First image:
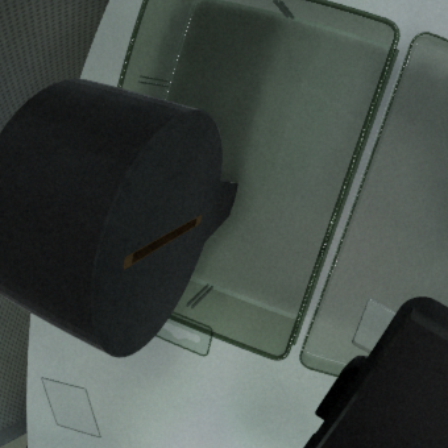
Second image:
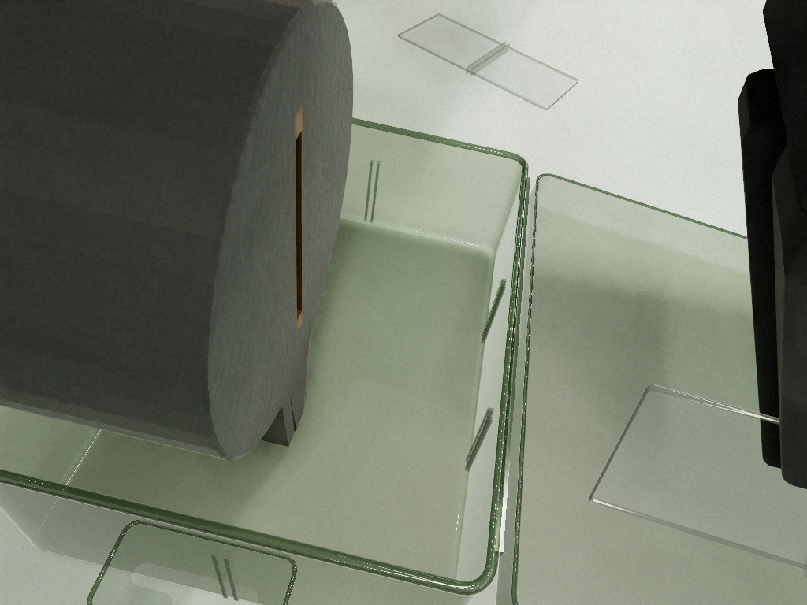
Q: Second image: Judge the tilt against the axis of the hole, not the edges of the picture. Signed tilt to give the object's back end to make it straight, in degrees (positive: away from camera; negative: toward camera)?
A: +10.4°

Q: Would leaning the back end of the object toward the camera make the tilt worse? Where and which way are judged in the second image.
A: Yes

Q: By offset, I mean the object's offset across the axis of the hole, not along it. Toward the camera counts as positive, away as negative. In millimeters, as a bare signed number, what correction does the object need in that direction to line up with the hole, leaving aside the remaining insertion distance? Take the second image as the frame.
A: 11.3

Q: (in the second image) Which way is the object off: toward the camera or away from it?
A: Away from the camera, 11.3 mm.

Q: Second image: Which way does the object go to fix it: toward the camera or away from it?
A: Toward the camera, 11.3 mm.

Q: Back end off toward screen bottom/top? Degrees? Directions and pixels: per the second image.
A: Toward screen bottom, 2.4°

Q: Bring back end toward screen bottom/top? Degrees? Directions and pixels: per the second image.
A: Toward screen top, 2.4°

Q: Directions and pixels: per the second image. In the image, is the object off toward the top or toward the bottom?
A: Bottom

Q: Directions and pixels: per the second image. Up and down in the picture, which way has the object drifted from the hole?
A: Down
